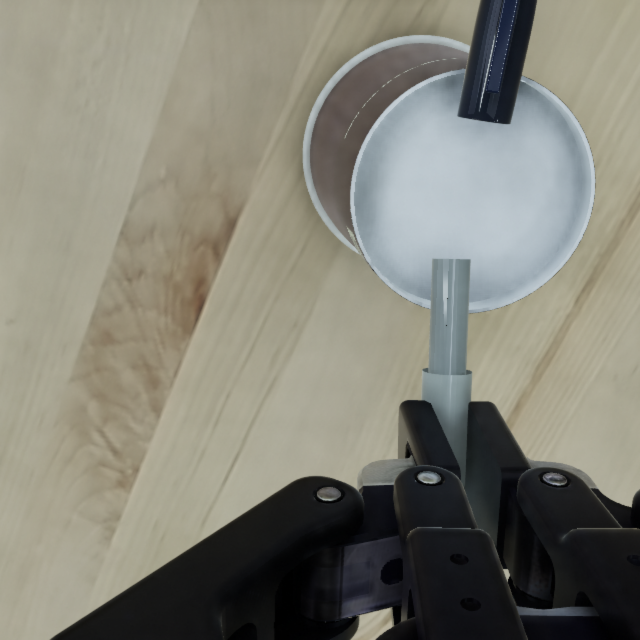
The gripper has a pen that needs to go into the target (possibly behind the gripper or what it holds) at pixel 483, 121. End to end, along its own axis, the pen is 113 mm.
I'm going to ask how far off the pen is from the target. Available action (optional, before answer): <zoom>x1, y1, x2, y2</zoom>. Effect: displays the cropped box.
<zoom>240, 50, 600, 410</zoom>
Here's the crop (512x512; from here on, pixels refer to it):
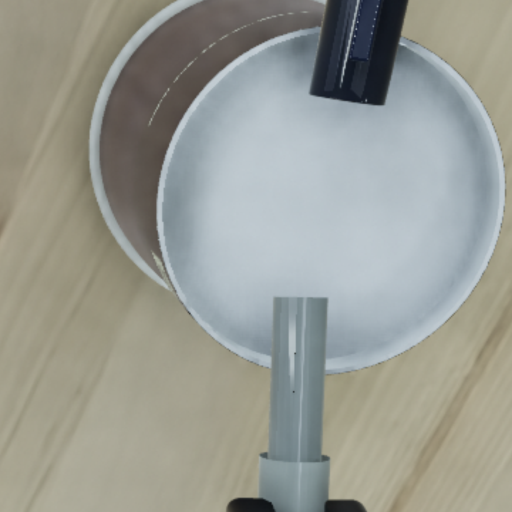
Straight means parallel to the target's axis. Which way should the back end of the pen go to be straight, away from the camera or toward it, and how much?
Away from the camera, 11 degrees.
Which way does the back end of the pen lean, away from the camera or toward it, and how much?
Toward the camera, 11 degrees.
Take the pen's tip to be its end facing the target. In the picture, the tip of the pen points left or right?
left
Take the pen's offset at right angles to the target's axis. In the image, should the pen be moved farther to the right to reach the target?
Yes
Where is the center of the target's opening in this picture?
(346, 101)
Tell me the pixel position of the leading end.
(300, 297)
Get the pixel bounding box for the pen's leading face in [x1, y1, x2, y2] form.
[273, 296, 328, 297]
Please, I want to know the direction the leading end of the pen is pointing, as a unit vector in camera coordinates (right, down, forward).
[0.02, -1.00, -0.09]
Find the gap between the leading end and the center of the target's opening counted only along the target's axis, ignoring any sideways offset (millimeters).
32 mm
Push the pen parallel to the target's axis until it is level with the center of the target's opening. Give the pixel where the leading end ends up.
(341, 100)
